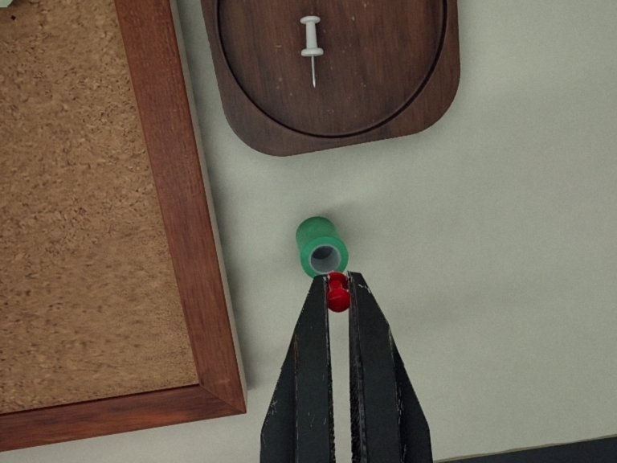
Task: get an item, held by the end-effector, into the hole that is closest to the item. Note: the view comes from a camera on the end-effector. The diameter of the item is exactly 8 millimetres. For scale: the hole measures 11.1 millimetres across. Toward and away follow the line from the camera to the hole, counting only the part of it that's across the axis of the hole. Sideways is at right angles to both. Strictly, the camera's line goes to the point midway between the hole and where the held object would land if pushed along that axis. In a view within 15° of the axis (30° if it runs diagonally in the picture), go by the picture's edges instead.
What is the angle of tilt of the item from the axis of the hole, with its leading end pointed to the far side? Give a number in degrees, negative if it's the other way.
3

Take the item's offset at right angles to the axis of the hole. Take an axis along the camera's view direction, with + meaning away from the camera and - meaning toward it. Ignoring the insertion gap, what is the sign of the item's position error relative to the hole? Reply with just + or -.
-

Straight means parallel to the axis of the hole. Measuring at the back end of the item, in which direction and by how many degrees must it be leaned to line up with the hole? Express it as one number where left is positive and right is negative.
-4°

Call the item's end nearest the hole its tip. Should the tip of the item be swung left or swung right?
It should be swung left.

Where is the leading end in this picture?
(332, 269)

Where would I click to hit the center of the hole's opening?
(324, 259)

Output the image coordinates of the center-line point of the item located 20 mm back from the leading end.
(337, 296)

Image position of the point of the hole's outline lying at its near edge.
(320, 246)

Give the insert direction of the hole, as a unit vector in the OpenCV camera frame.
[-0.10, -0.30, 0.95]

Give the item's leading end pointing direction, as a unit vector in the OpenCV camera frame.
[-0.03, -0.28, 0.96]

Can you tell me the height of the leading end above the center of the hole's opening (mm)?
29.2 mm

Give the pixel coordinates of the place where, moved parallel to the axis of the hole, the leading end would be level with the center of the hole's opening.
(320, 240)

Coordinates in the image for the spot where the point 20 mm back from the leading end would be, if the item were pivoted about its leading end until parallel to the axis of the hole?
(342, 297)

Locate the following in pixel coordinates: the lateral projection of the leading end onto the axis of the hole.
(337, 291)
